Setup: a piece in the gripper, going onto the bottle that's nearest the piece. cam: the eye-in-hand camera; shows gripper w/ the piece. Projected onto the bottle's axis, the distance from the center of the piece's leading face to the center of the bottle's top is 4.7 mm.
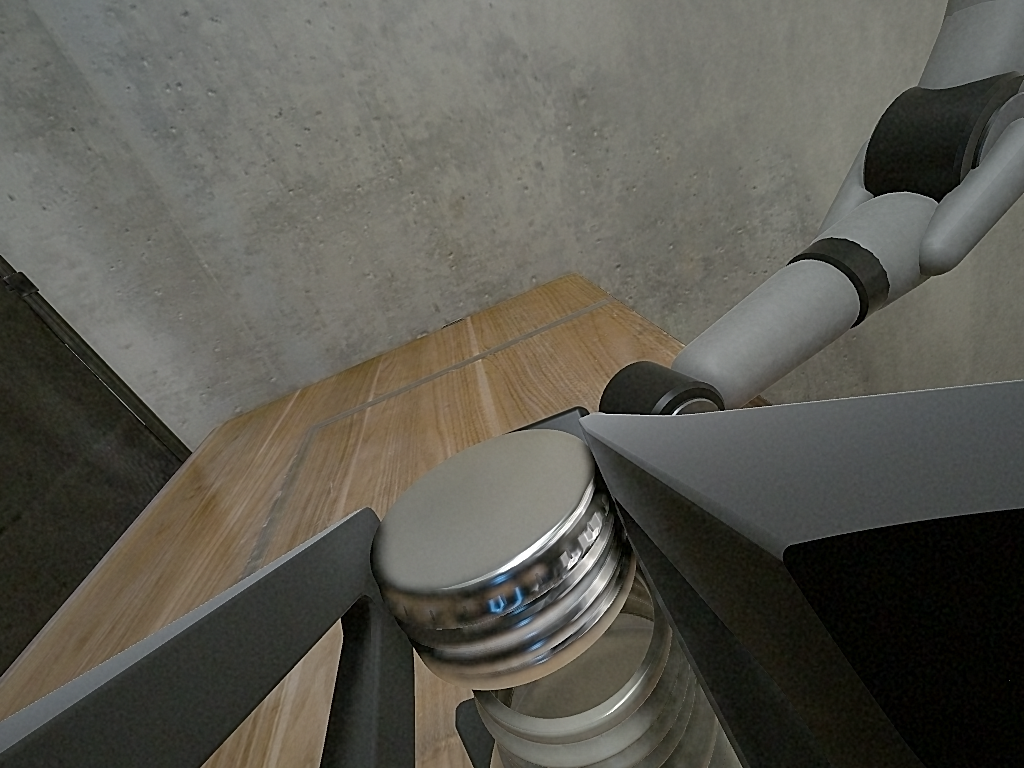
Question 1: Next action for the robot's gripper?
Swing the piece's top 5° to the near side, pivoting on its leading end. Move the piece 0.0024 m right and 0.0069 m to the near side. Then push it straight on.
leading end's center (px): (520, 575)
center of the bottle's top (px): (559, 617)
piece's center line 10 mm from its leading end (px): (496, 529)
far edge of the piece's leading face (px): (492, 518)
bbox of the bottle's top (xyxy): [462, 535, 667, 733]
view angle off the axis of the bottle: 40°
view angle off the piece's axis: 51°
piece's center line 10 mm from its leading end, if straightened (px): (498, 532)
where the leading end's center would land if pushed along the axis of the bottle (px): (530, 594)
